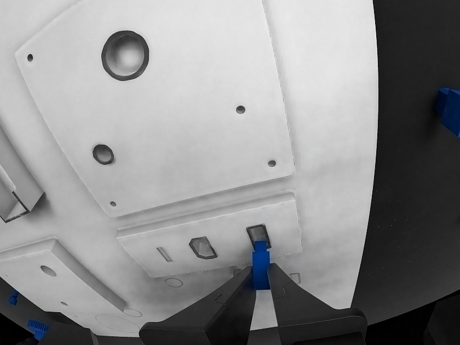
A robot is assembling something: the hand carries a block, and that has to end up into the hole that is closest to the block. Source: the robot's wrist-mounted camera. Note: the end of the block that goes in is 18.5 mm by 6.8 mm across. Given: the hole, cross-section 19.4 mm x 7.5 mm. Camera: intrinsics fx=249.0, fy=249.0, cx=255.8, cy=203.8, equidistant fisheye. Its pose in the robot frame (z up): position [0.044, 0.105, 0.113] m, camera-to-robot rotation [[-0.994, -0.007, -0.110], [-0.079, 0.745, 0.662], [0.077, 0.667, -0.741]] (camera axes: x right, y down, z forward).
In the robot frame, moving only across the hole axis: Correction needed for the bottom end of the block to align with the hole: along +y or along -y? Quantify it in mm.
-y, 9.5 mm
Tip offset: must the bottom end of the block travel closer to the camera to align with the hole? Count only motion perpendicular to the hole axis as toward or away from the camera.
Yes
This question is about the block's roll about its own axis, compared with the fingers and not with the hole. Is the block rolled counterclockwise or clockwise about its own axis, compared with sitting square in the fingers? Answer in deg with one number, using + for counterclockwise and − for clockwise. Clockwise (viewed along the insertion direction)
-8
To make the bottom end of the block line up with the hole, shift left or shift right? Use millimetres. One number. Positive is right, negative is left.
-0.2
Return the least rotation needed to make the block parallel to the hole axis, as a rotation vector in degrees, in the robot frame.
[-3, -4, 0]
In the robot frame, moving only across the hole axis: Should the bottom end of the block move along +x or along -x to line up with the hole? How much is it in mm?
+x, 1.7 mm
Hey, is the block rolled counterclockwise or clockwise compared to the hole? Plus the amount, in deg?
Clockwise, 10 degrees
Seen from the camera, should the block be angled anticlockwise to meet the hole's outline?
Yes
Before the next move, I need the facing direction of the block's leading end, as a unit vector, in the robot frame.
[-0.08, 0.05, -1.00]
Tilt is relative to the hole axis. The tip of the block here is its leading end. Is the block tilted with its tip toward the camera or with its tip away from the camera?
It's tilted 4° with its tip away from the camera.
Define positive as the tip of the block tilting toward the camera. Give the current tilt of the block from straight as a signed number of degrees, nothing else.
-4
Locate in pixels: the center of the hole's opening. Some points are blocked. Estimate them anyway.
(259, 238)
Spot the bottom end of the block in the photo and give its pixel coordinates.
(261, 250)
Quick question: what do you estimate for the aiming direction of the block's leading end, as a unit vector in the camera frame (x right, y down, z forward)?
[0.00, -0.63, 0.78]
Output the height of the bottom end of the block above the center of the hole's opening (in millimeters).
2.4 mm
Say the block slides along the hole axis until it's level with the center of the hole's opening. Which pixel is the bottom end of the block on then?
(260, 247)
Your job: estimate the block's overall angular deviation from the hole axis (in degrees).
5 degrees
